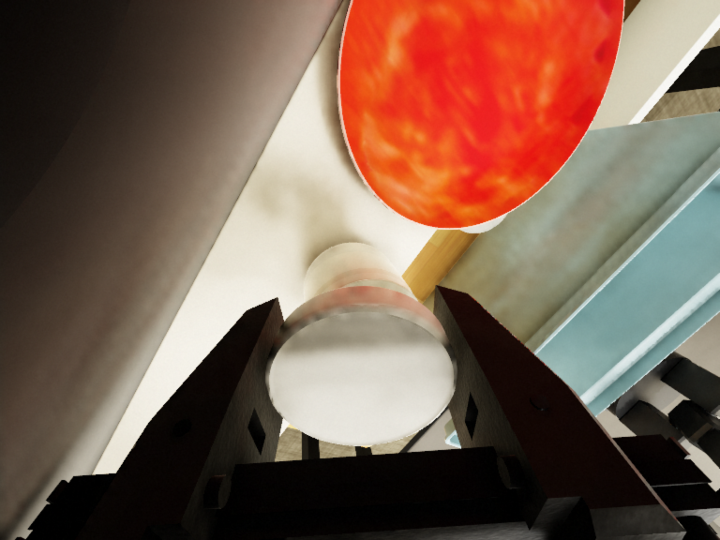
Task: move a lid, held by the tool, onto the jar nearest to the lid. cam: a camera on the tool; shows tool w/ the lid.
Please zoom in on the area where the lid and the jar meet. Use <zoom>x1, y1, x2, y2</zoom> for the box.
<zoom>180, 190, 500, 510</zoom>
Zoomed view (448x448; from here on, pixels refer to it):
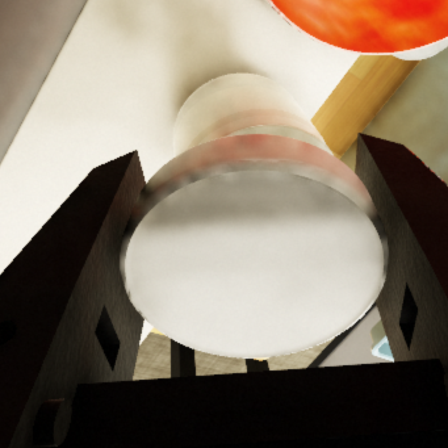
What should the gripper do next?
Swing the lid's rear end 10° right, pivoting on its leading end. Move the lid 4.2 mm right and 6.9 mm to the far side. Then push it straight on.
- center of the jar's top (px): [262, 199]
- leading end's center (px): [253, 238]
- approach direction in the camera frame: [-0.20, -0.42, 0.89]
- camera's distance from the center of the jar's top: 9.5 cm
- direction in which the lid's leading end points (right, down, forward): [-0.02, -0.44, 0.90]
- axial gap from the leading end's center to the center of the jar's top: 18.1 mm
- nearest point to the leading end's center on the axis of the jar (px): [283, 256]
